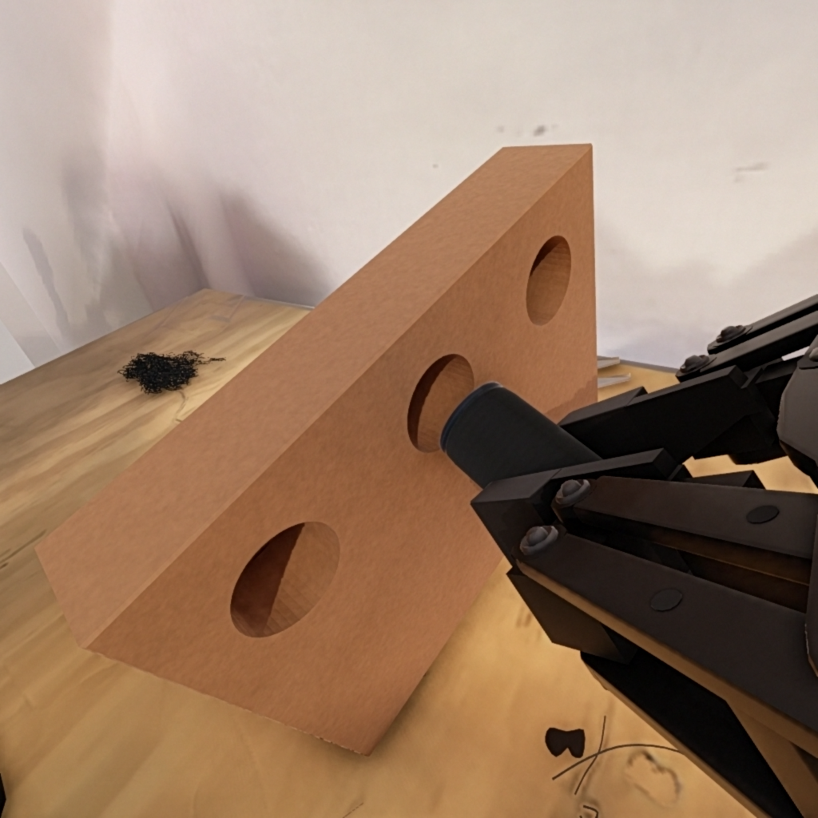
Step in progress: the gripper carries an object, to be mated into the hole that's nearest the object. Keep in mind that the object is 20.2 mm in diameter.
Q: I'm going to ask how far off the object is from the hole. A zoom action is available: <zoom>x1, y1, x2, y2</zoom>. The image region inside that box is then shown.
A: <zoom>350, 290, 570, 510</zoom>
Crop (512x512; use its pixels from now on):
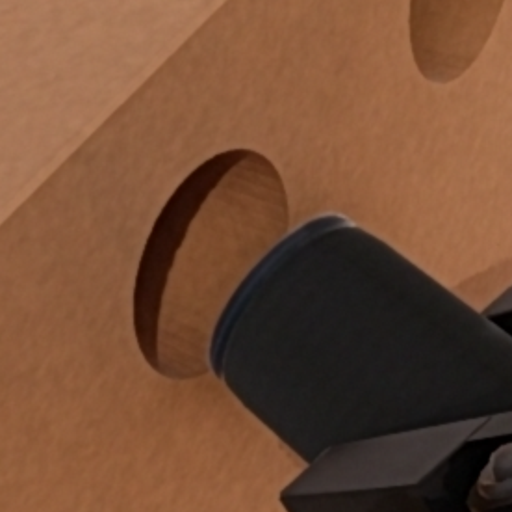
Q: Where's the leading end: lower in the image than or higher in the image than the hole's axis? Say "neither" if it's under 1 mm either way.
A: neither
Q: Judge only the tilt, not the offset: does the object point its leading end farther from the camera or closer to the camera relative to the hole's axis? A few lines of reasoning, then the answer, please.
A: If it were straight, the object would be seen about 60° from end-on
It's seen about 70° from end-on
Its back end leans 70 - 60 = 10° farther from the camera, so its leading end points closer to the camera
=> Closer
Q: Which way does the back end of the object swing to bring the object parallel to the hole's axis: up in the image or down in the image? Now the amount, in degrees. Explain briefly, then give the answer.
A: Leading end at (278, 295)
10 mm back along its center line: (358, 361)
If it were straight, that would be at (367, 331)
The difference has a component of 31.2 px down in the image
At about 11.02 px/mm, that's 31.2 / 11.02 = 2.8 mm
Its back end leans asin(2.8 / 10) = 16° that way, so its leading end points up in the image
=> Up, 16°
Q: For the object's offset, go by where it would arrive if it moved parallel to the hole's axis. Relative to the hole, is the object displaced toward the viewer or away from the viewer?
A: Away from the viewer
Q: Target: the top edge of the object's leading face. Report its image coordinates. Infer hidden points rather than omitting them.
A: (341, 213)
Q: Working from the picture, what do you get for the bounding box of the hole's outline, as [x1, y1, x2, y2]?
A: [133, 149, 288, 379]
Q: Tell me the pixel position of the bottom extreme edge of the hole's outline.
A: (171, 378)
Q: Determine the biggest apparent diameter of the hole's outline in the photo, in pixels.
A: 243 px
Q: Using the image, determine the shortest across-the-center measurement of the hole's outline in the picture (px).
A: 136 px
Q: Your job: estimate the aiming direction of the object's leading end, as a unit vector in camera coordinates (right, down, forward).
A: [-0.67, -0.59, 0.45]
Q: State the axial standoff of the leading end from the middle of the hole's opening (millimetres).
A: 5.8 mm
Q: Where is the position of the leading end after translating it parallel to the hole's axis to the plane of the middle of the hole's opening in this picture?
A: (231, 276)
